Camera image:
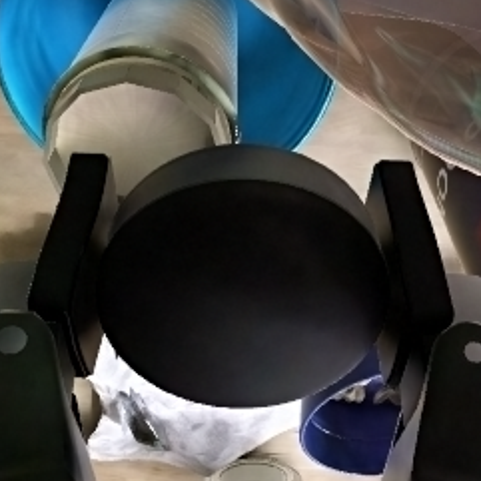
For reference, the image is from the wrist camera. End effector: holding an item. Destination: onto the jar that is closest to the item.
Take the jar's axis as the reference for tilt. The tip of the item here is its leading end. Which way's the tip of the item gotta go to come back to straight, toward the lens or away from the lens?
Toward

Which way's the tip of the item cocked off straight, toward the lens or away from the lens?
Away

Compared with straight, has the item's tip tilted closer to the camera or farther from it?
Farther from the camera.

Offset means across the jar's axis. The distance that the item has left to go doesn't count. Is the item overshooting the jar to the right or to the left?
right

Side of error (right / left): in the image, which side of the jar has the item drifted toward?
Right

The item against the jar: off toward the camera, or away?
toward the camera

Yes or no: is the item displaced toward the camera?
Yes
